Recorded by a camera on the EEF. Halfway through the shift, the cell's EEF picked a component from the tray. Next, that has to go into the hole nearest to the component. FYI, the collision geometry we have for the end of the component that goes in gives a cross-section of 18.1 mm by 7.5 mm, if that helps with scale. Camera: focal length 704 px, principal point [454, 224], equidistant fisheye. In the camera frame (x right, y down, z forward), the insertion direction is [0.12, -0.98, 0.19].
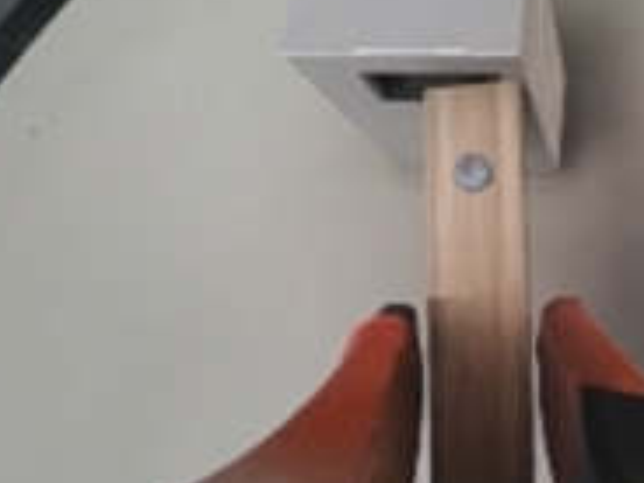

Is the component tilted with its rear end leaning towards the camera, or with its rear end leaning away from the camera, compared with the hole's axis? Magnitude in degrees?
Towards, 2 deg
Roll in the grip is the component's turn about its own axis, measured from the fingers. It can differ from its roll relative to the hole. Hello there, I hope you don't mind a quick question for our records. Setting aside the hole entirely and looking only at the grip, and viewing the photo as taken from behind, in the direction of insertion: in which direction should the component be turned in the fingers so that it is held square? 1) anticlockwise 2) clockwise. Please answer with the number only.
2
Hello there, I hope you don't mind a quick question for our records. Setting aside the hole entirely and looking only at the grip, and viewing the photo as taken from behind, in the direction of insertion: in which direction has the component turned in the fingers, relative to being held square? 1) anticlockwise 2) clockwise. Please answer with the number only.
1
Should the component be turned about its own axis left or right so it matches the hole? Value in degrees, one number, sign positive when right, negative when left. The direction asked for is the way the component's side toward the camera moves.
-2
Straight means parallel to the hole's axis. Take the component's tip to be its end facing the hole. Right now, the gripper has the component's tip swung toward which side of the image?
Left
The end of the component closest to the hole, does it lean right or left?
It leans left.
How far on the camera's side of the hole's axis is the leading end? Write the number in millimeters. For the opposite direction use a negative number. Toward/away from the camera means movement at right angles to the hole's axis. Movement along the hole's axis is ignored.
4.5
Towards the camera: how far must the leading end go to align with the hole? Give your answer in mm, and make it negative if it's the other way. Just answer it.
-4.5
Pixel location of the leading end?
[473, 91]
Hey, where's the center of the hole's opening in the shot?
[436, 88]
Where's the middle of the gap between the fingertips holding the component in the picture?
[480, 345]
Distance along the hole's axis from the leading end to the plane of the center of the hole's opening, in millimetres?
1.3 mm
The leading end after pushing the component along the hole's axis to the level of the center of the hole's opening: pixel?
[474, 84]
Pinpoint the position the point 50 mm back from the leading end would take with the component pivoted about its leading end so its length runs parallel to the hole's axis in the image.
[443, 348]
